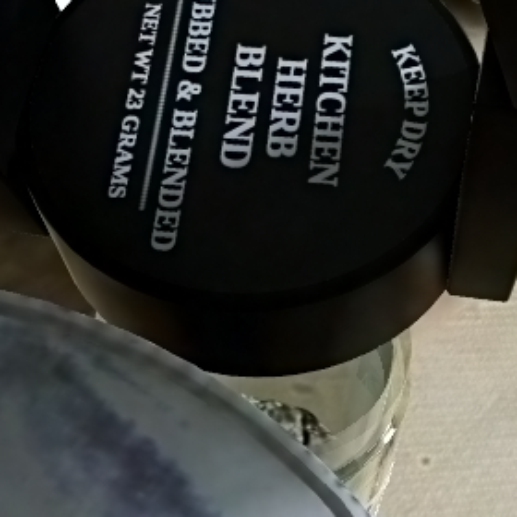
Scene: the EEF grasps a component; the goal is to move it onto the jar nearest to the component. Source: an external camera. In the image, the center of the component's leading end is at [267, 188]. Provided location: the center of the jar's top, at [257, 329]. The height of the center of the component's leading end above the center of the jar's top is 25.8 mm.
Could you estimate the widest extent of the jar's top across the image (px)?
316 px

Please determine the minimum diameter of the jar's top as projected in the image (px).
245 px

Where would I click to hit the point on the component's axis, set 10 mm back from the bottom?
[257, 128]

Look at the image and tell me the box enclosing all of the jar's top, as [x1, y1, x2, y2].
[95, 215, 410, 461]

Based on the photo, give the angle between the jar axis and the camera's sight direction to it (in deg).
39°

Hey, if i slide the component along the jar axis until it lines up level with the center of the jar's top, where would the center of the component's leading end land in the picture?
[258, 330]

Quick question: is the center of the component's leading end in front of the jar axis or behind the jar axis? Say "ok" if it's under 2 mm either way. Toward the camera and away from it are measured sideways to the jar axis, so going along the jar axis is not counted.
ok

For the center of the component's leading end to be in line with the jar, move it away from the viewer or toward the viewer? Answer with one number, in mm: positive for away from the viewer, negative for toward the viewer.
0

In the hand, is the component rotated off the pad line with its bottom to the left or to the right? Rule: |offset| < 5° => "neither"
neither

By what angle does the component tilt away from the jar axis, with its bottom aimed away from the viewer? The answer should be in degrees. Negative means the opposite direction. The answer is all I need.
10

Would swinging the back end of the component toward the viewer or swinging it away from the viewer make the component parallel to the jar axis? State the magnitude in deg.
away, 10°

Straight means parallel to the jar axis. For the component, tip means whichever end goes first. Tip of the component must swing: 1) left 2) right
1

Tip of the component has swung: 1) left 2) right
2

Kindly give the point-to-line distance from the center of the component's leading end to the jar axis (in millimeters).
0 mm
